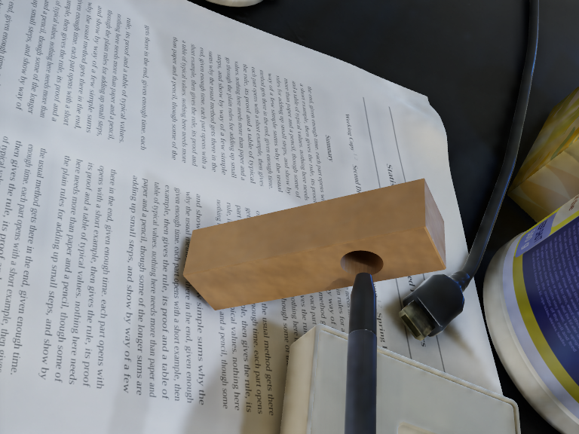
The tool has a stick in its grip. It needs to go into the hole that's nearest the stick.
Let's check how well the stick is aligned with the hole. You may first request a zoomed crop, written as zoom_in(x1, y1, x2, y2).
zoom_in(270, 220, 430, 380)
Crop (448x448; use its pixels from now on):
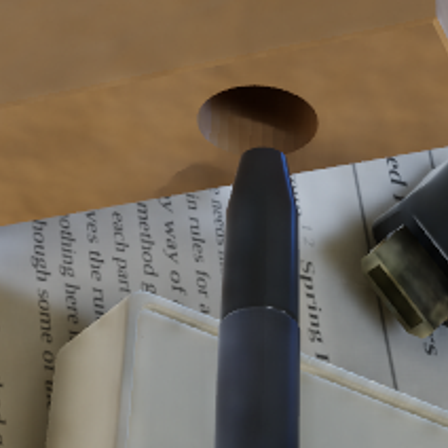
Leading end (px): [263, 153]
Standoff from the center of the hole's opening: 6 mm
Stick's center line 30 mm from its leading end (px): [257, 401]
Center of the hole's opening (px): [257, 122]
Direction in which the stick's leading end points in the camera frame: [0.08, -0.77, 0.63]
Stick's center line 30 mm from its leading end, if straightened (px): [254, 400]
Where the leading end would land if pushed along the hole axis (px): [265, 112]
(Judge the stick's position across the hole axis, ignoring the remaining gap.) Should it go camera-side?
No.
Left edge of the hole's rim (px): [196, 119]
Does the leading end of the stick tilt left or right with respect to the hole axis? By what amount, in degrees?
Left, 1°
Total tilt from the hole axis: 1°
